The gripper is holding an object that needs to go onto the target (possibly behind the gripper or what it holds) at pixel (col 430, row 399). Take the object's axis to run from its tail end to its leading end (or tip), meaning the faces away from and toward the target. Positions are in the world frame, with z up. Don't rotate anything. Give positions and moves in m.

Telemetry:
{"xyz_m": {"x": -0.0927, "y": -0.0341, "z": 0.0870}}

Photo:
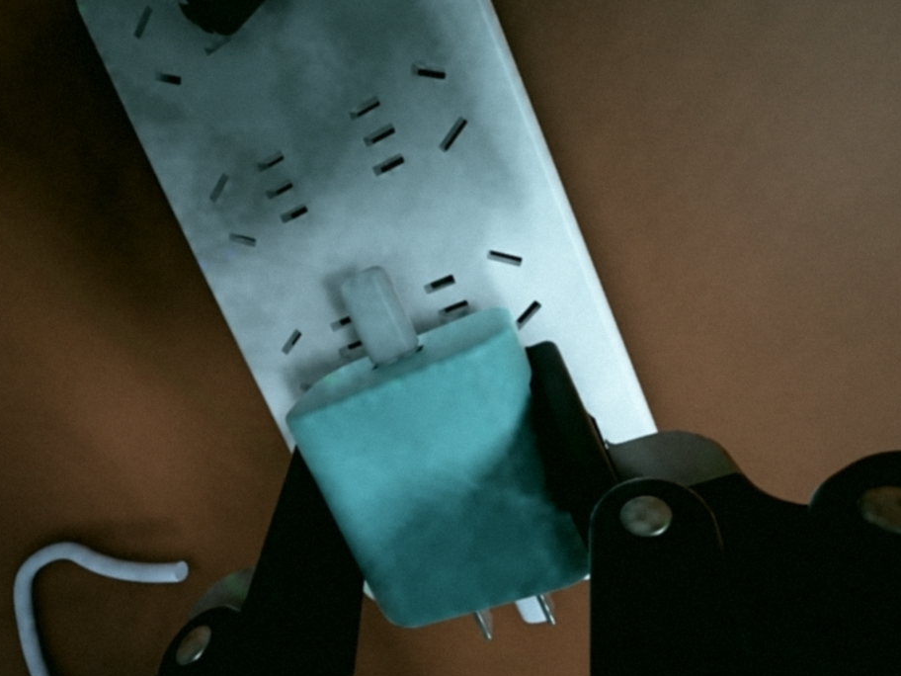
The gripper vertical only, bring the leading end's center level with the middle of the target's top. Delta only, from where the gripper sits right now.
{"x": 0.0000, "y": 0.0000, "z": -0.0119}
